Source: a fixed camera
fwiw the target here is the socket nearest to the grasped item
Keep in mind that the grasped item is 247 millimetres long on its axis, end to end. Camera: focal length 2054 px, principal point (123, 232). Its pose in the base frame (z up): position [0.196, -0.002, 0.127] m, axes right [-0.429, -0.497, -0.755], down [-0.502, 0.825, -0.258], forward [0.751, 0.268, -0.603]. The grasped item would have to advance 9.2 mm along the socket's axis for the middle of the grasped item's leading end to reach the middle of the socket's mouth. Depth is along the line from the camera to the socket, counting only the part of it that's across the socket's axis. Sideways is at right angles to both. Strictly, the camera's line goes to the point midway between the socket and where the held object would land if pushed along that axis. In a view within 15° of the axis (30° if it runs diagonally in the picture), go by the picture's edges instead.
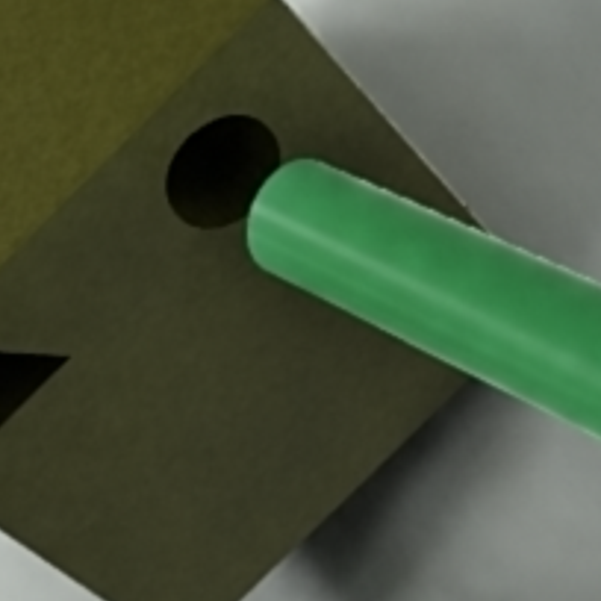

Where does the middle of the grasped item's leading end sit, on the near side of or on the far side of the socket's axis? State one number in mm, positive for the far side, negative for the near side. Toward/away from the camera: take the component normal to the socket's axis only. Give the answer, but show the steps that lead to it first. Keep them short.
Leading end at (293, 216), socket at (223, 172)
Gap along the axis ≈ 9.2 mm
Pushed straight in, it lands at (228, 150)
Its miss has a component of 12.4 px to the near side
Scale that way ≈ 10.69 px/mm
Offset = 12.4 / 10.69 = 1.2 mm
Answer: -1.2

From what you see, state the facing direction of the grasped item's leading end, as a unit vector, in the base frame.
[0.97, 0.23, 0.09]

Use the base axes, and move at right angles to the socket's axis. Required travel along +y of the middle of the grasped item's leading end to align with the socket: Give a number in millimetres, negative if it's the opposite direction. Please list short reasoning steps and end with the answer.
Move right ≈ -1.3 mm, along [0.00, -0.95, -0.32]
Move to the far side ≈ 1.2 mm, along [0.00, 0.32, -0.95]
y: -1.3 × -0.95 + 1.2 × 0.32 = 1.6 mm
Answer: 1.6

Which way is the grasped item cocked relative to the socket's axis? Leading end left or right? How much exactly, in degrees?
Left, 14°

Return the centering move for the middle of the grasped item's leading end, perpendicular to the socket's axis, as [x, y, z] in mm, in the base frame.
[0.0, 1.6, -0.7]

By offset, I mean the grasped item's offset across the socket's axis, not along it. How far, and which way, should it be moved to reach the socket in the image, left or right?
1.3 mm left

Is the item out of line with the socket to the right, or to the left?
right
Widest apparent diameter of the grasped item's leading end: 121 px
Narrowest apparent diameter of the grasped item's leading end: 83 px
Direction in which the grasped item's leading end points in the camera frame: [-0.60, -0.32, 0.73]
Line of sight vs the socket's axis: 42°
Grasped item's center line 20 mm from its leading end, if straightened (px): (460, 385)
